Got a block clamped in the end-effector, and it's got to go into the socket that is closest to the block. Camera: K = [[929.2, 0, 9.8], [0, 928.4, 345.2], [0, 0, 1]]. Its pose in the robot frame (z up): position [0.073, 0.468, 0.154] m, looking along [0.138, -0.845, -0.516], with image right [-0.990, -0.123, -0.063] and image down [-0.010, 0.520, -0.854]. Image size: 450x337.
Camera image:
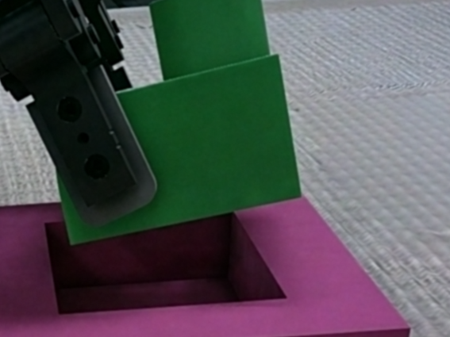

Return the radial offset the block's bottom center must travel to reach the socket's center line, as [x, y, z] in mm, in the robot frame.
[8.9, 0.4, 0.0]
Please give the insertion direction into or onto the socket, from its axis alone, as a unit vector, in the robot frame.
[0.00, 0.00, -1.00]
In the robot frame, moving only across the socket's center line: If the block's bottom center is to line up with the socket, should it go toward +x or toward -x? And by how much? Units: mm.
8.9 mm +x
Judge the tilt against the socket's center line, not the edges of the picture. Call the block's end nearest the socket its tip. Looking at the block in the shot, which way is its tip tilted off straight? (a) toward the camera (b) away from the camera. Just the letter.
a
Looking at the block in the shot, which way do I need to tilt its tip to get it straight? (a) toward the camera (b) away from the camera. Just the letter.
b
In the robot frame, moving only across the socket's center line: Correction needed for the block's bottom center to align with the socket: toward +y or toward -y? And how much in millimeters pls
0.4 mm +y
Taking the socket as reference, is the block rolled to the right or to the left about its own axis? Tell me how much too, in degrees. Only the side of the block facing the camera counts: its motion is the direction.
10.9° left
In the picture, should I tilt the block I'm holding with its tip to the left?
Yes
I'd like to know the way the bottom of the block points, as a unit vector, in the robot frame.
[-0.21, 0.26, -0.94]
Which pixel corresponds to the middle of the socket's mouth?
(154, 257)
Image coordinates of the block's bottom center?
(184, 205)
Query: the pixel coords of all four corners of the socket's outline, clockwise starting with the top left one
(44, 222), (233, 209), (287, 298), (58, 314)
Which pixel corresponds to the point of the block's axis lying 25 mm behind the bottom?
(169, 123)
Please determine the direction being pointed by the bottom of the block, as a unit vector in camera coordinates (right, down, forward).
[0.23, 0.94, 0.24]
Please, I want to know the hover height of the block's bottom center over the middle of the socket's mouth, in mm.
16.9
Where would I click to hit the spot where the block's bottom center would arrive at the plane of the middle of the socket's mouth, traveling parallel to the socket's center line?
(183, 256)
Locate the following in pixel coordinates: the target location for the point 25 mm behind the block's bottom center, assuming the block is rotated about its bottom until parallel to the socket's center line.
(187, 125)
